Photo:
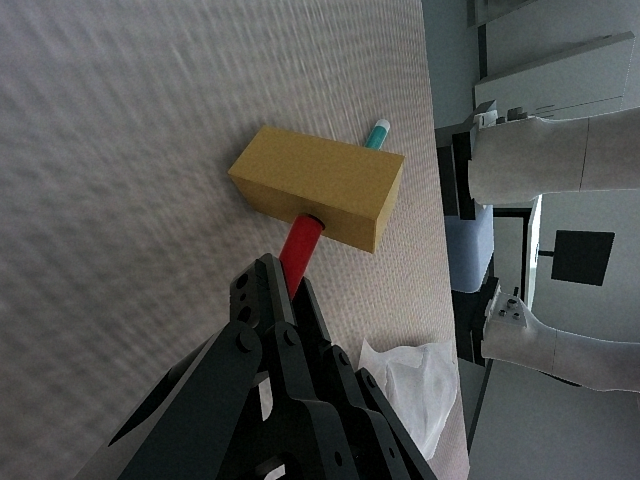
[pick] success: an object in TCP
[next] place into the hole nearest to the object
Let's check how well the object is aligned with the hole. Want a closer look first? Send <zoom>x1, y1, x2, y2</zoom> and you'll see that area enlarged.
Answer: <zoom>260, 170, 380, 290</zoom>
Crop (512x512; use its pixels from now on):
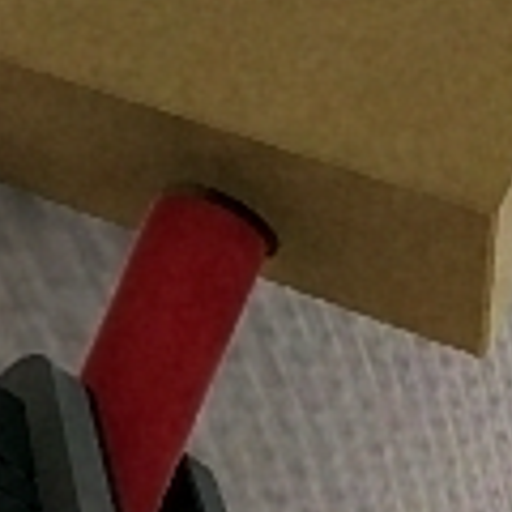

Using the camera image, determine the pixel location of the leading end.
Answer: (207, 231)

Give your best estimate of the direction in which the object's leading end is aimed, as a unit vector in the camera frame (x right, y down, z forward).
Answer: [0.34, -0.86, 0.39]

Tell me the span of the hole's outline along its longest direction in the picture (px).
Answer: 131

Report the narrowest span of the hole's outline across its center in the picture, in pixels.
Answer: 51

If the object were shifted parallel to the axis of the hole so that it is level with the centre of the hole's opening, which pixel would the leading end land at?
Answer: (227, 197)

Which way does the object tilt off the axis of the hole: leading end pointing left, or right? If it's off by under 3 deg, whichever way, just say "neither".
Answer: Left

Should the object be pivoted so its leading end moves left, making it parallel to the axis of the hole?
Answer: No

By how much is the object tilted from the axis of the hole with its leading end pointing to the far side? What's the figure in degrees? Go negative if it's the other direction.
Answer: 3

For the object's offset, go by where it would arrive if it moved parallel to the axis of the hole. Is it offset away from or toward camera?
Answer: Toward

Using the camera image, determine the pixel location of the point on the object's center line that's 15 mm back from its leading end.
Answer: (161, 342)

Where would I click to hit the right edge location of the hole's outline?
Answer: (277, 253)

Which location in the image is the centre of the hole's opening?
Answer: (220, 221)

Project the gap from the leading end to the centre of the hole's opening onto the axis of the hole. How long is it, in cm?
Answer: 0.5 cm

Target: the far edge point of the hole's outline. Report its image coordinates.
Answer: (208, 242)

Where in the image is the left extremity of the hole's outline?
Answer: (163, 188)

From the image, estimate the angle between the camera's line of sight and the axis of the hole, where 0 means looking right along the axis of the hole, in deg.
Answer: 67
